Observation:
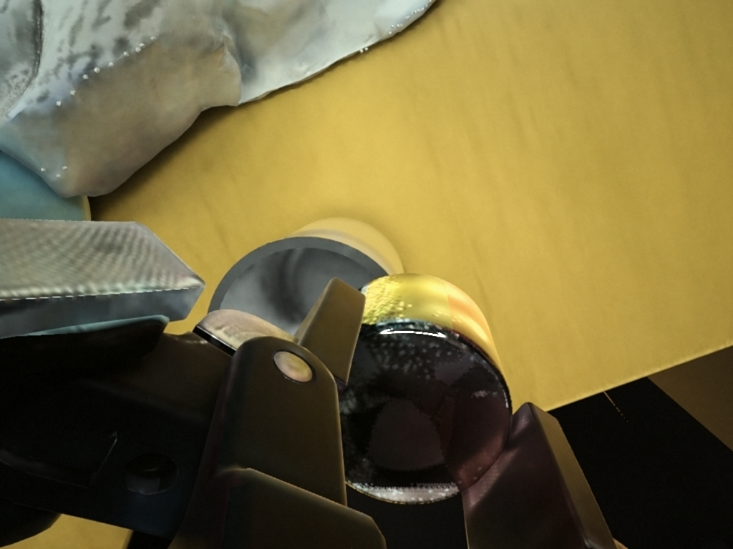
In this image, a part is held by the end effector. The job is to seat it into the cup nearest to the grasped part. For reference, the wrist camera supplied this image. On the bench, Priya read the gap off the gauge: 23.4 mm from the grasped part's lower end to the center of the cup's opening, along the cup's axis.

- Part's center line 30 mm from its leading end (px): (408, 417)
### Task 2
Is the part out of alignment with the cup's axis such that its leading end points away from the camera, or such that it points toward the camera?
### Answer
Toward
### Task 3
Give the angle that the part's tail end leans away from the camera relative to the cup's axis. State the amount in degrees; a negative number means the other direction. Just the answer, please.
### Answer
4.8
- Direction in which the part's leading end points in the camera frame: [0.07, -0.27, 0.96]
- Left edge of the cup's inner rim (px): (217, 317)
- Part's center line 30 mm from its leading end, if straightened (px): (411, 404)
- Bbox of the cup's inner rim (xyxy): [216, 247, 402, 427]
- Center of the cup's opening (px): (308, 340)
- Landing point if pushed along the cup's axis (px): (407, 321)
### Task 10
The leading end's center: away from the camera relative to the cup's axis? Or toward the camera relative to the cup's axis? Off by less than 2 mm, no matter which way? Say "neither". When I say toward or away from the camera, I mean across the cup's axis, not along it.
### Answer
Toward
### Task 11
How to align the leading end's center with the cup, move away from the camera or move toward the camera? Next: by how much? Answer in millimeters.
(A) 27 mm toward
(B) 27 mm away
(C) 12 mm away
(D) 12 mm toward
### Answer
C
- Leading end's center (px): (409, 349)
